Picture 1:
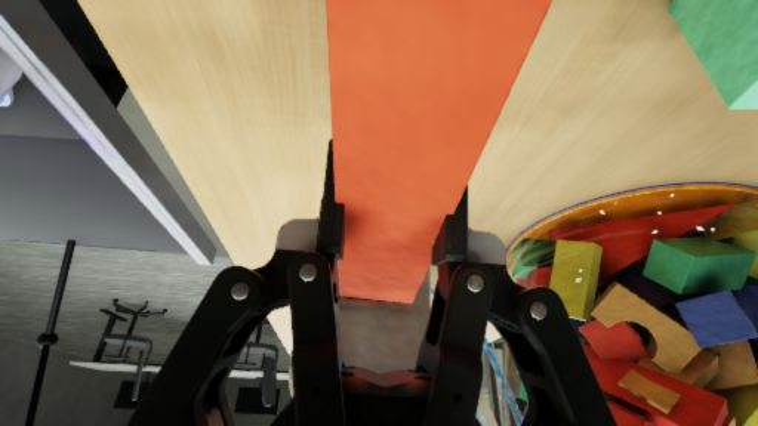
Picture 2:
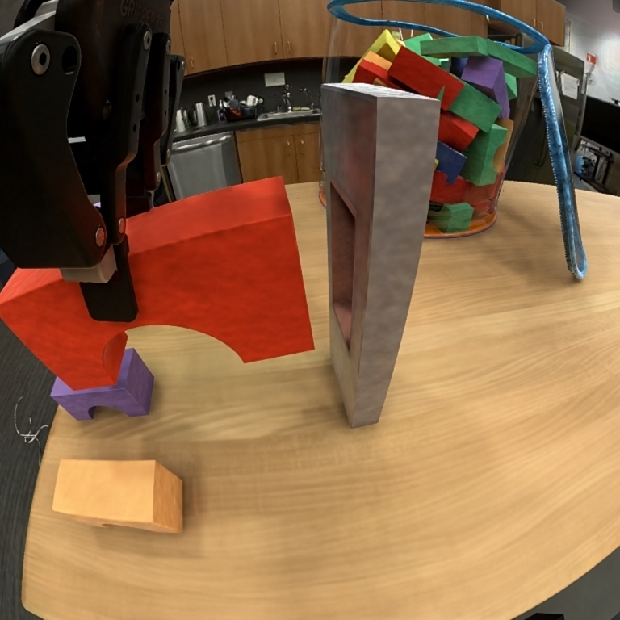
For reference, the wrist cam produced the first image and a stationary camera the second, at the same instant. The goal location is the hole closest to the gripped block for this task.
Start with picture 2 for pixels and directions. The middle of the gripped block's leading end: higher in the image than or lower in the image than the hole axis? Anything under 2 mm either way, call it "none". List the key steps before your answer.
Leading end at (299, 267), hole at (341, 271)
Gap along the axis ≈ 19.1 mm
Pushed straight in, it lands at (341, 261)
Its miss has a component of 9.8 px up in the image
Scale that way ≈ 2.19 px/mm
Offset = 9.8 / 2.19 = 4.5 mm
=> higher
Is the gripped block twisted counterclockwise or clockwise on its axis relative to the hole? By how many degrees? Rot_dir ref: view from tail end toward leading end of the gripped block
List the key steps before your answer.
Across its leading end, its midline runs from (286, 191) to (308, 322)
Matched to the hole, that would run from (285, 190) to (309, 323)
So it's rolled about 1° clockwise
=> 1 deg clockwise
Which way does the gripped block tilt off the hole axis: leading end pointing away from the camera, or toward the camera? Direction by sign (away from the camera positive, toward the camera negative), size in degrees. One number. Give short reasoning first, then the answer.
Leading end at (299, 267)
50 mm back along its center line: (191, 291)
If it were straight, that would be at (189, 287)
The difference has a component of 1.3 px away from the camera
At about 0.61 px/mm, that's 1.3 / 0.61 = 2.1 mm
Its tail end leans asin(2.1 / 50) = 2° that way, so its leading end points toward the camera
=> -2
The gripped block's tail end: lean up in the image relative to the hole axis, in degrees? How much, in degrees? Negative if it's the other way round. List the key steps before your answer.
Leading end at (299, 267)
50 mm back along its center line: (191, 291)
If it were straight, that would be at (189, 287)
The difference has a component of 4.4 px down in the image
At about 2.21 px/mm, that's 4.4 / 2.21 = 2.0 mm
Its tail end leans asin(2.0 / 50) = 2° that way, so its leading end points up in the image
=> -2
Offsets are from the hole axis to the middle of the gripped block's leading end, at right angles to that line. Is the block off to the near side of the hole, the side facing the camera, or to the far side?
near
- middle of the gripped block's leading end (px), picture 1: (381, 235)
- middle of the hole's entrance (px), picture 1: (381, 240)
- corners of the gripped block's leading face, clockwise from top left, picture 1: (356, 178), (416, 185), (412, 303), (339, 295)
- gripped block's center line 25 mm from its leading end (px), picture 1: (386, 210)
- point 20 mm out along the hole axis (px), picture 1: (383, 224)
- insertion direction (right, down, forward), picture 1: [-0.06, 0.49, 0.87]
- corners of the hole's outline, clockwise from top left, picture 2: (330, 180), (355, 218), (349, 352), (332, 302)
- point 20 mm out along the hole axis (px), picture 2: (298, 278)
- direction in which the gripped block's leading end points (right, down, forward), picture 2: [0.98, -0.20, 0.04]
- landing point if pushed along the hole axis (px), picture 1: (379, 249)
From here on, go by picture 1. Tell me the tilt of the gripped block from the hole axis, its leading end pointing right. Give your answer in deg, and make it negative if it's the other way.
0
